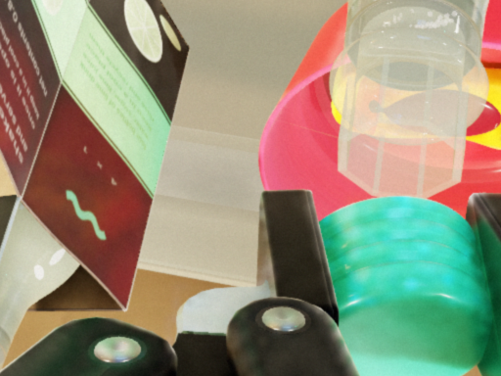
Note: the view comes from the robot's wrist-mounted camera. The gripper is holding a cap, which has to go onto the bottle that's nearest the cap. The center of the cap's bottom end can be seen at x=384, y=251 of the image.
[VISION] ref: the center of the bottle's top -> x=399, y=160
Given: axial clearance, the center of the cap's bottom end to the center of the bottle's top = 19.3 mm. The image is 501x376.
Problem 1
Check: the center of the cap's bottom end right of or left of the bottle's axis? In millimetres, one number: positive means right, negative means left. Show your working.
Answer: Leading end at x=384, y=251, bottle at x=399, y=160
Gap along the axis ≈ 19.3 mm
Pushed straight on, it lands at x=395, y=151
Its miss has a component of 5.1 px left
Scale that way ≈ 6.55 px/mm
Offset = 5.1 / 6.55 = 0.8 mm
Final answer: -0.8
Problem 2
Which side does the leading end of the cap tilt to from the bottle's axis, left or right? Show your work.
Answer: Leading end at x=384, y=251
10 mm back along its center line: x=394, y=307
If it were straight, that would be at x=378, y=309
The difference has a component of 16.2 px right
At about 7.32 px/mm, that's 16.2 / 7.32 = 2.2 mm
Its back end leans asin(2.2 / 10) = 13° that way, so its leading end points left
Final answer: left
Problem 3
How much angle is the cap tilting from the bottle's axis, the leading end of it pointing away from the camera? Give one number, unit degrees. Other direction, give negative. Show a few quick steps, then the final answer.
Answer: Leading end at x=384, y=251
10 mm back along its center line: x=394, y=307
If it were straight, that would be at x=378, y=309
The difference has a component of 2.4 px towards the camera
At about 3.94 px/mm, that's 2.4 / 3.94 = 0.6 mm
Its back end leans asin(0.6 / 10) = 3° that way, so its leading end points away from the camera
Final answer: 3
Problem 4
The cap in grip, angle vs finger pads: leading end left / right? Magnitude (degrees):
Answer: left, 2 deg
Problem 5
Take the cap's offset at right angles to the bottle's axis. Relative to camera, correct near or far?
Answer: Far
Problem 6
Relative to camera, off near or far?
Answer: Near
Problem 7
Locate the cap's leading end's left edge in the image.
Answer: x=294, y=256
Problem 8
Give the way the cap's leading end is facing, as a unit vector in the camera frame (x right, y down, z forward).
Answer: [0.00, -0.73, 0.68]
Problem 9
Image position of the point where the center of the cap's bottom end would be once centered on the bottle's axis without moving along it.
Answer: x=388, y=259
